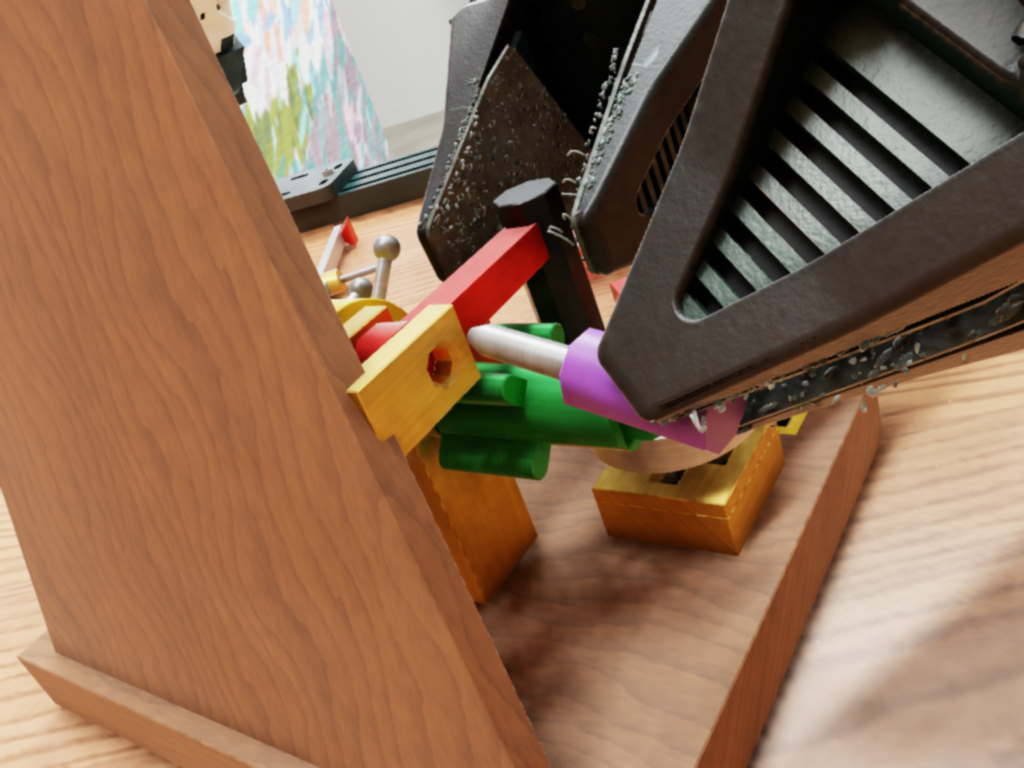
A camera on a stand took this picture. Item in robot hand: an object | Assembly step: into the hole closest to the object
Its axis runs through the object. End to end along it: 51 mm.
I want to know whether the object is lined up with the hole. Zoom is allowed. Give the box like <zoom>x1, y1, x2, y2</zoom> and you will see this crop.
<zoom>360, 240, 600, 480</zoom>
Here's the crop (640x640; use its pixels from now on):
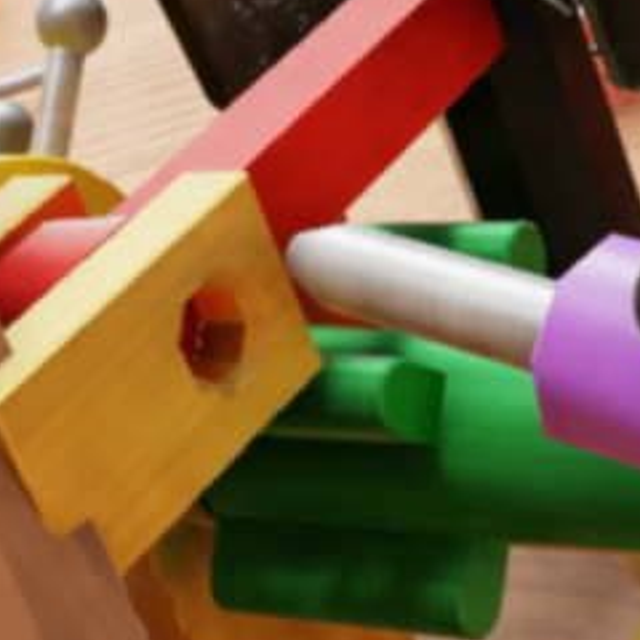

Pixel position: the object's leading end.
(297, 253)

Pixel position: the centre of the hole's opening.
(223, 333)

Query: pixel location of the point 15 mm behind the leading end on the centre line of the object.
(469, 305)

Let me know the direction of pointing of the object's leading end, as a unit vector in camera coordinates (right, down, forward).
[-0.76, -0.25, 0.60]

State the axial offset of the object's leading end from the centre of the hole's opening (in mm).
3

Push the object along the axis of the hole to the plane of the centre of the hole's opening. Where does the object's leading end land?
(267, 253)

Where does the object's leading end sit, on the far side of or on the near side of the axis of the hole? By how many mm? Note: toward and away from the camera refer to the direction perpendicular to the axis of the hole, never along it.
4 mm to the far side

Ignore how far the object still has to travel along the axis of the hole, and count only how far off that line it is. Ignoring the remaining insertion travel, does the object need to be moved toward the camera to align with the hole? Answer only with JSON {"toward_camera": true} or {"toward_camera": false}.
{"toward_camera": true}

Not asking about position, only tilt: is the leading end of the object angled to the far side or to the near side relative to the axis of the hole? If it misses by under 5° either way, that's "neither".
neither

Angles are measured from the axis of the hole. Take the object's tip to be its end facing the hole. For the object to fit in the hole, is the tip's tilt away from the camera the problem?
Yes

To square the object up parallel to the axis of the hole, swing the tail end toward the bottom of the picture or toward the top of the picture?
up

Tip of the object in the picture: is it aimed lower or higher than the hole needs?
higher
